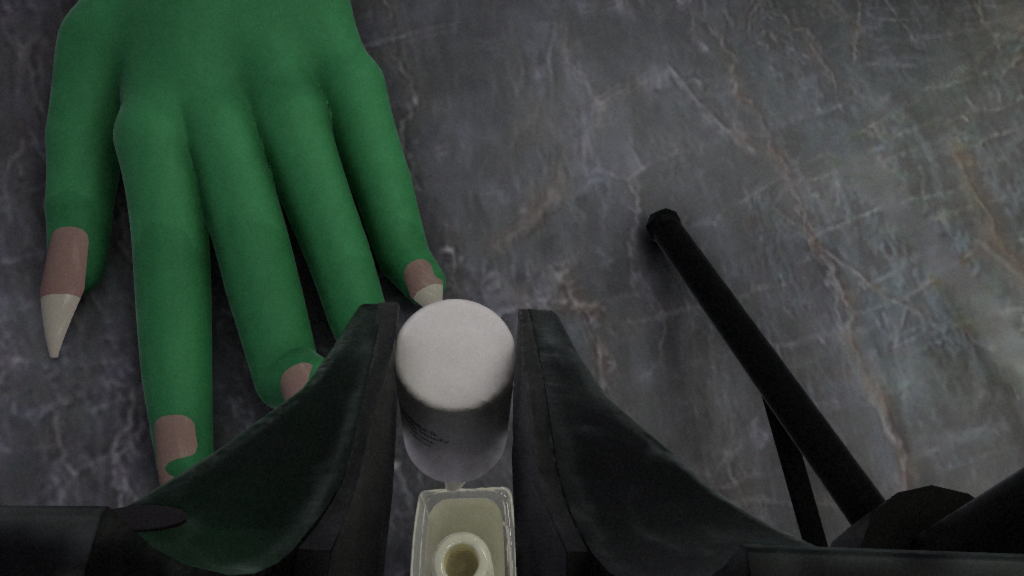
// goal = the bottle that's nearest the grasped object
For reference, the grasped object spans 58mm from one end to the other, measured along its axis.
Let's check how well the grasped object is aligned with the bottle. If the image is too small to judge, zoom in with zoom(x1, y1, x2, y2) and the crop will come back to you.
zoom(360, 376, 560, 576)
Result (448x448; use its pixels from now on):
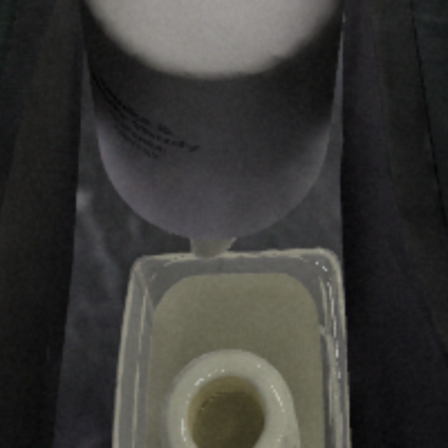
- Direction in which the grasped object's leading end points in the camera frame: [-0.04, 0.45, 0.89]
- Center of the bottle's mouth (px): (227, 416)
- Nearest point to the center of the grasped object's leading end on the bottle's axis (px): (223, 367)

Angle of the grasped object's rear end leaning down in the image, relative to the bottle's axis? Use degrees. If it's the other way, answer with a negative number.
-2

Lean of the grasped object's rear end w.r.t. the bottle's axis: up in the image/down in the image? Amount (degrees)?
Up, 2°

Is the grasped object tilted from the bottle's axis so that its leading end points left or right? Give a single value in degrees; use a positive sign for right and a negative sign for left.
-1
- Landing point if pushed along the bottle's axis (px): (219, 304)

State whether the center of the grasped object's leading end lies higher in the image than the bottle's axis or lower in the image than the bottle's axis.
Higher

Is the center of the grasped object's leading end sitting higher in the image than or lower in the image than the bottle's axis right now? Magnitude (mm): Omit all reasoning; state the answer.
Higher, 9.4 mm
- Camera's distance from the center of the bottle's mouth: 20.6 cm
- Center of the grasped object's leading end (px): (214, 244)
